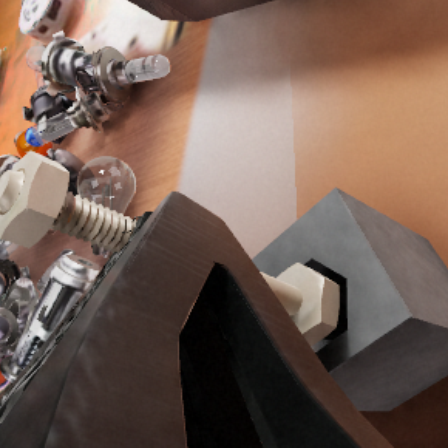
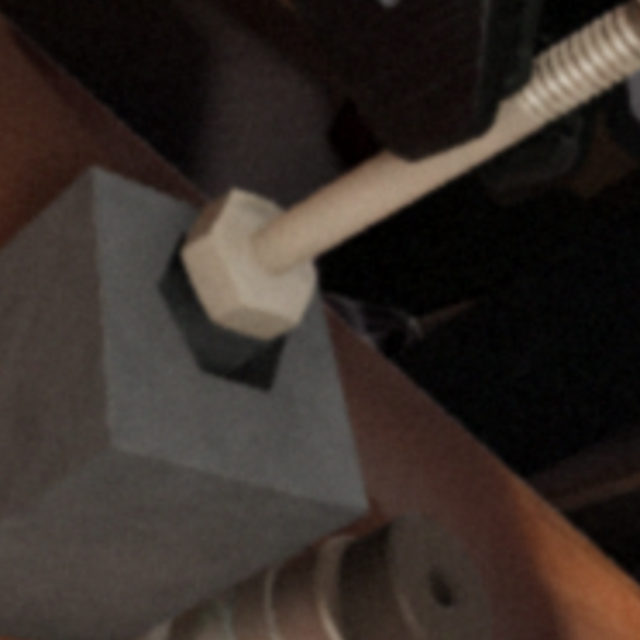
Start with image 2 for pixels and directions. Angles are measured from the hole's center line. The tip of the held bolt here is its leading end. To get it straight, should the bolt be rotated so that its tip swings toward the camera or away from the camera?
Toward the camera
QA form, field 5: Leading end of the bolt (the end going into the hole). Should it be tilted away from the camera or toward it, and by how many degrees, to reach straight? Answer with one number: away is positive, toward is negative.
-4°
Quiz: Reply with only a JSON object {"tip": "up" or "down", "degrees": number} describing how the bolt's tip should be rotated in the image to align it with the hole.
{"tip": "down", "degrees": 5}
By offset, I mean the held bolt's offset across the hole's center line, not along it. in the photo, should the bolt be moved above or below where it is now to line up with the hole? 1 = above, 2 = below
2
